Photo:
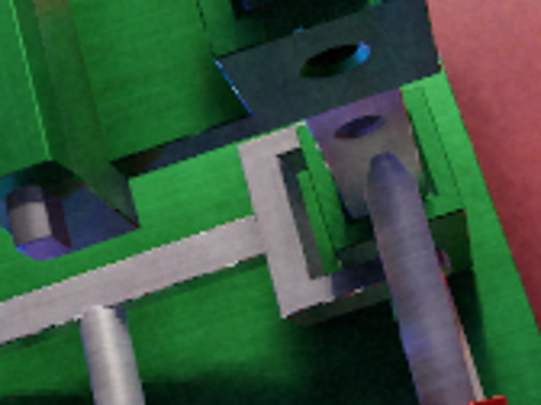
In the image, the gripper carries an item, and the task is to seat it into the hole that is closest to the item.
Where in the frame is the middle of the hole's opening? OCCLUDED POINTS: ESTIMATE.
[333, 60]
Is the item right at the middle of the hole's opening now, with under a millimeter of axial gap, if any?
No
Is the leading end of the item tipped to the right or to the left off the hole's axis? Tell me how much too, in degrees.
3° right
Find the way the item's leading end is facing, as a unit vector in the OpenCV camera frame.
[-0.24, -0.92, 0.30]
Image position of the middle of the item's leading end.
[381, 155]
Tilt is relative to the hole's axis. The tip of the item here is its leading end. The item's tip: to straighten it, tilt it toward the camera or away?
Away, by 4°.
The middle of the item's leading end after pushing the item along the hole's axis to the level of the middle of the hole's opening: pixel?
[349, 59]
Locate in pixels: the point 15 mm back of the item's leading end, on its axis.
[416, 283]
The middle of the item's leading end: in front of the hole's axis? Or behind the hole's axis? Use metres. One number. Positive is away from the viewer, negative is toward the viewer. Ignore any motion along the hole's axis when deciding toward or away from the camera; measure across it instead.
0.0013
